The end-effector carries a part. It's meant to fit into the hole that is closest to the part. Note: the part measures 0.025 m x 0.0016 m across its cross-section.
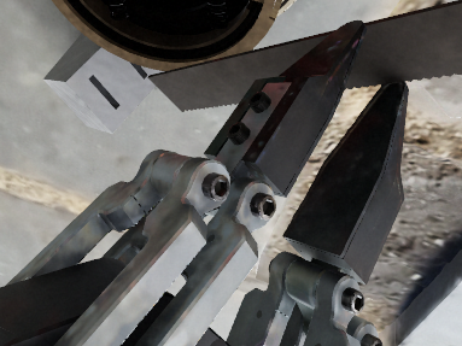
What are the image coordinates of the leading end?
(165, 93)

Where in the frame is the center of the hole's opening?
(104, 92)

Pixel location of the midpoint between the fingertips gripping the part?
(379, 51)

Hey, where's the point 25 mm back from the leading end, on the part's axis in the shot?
(199, 87)

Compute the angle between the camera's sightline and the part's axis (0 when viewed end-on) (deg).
36°

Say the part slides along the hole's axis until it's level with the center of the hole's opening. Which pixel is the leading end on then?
(93, 85)

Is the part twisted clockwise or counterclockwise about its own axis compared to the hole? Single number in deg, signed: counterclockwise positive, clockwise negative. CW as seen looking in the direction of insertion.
4

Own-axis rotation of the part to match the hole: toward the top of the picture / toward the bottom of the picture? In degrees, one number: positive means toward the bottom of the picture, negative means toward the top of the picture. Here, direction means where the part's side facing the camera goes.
-4

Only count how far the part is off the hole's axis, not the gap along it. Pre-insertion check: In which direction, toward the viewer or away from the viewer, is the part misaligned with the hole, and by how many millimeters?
Toward the viewer, 8 mm

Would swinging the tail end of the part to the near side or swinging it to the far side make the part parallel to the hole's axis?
near side

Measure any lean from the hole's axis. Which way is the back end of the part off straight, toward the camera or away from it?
Away from the camera, by 4°.

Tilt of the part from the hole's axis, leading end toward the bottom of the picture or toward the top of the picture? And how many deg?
down, 10°

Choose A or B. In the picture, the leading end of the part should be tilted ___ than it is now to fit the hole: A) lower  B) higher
B

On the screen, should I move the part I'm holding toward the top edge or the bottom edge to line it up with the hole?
bottom

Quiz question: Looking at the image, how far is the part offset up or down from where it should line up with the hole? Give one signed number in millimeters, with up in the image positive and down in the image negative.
+4 mm

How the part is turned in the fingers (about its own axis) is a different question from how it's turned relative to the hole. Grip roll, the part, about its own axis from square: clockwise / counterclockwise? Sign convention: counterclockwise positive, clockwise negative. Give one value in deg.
3
